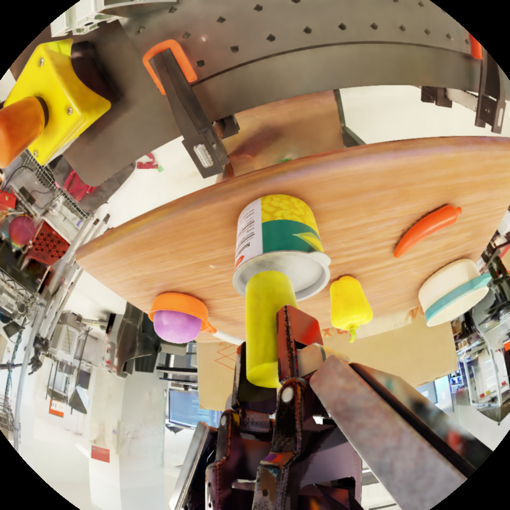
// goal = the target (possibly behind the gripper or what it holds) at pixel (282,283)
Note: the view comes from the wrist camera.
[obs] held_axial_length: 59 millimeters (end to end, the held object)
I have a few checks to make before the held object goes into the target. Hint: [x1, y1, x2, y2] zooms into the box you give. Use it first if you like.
[170, 160, 400, 390]
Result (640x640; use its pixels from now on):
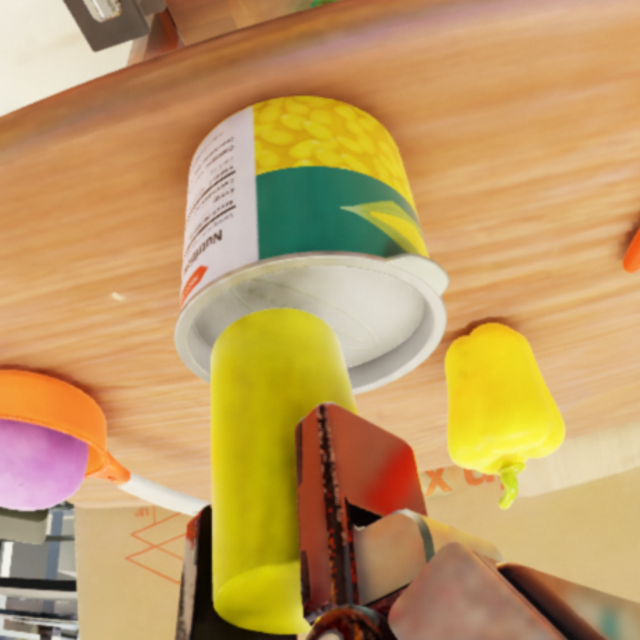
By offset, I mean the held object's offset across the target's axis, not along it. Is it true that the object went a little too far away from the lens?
No
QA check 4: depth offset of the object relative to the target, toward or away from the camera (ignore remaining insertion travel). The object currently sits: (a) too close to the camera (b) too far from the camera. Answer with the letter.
a
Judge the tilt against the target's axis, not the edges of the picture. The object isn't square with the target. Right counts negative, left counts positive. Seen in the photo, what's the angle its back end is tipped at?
-3.7°
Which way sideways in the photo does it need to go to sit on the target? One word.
right
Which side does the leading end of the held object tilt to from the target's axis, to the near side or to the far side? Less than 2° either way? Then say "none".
Far side
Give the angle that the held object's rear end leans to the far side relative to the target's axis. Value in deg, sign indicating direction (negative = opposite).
-18.2
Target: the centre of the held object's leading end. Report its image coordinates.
(276, 359)
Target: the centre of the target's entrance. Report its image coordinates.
(312, 343)
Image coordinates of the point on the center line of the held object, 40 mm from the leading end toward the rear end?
(294, 506)
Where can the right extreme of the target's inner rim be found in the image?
(431, 333)
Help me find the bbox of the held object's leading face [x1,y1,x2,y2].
[210, 306, 340, 404]
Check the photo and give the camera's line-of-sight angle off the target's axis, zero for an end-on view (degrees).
59.1°
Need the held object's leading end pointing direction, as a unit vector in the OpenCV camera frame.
[-0.03, -0.54, 0.84]
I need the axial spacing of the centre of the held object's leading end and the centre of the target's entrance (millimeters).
6.8 mm
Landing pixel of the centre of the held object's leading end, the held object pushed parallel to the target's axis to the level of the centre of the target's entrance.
(275, 333)
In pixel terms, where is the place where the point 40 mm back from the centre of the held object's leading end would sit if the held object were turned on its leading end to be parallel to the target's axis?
(283, 532)
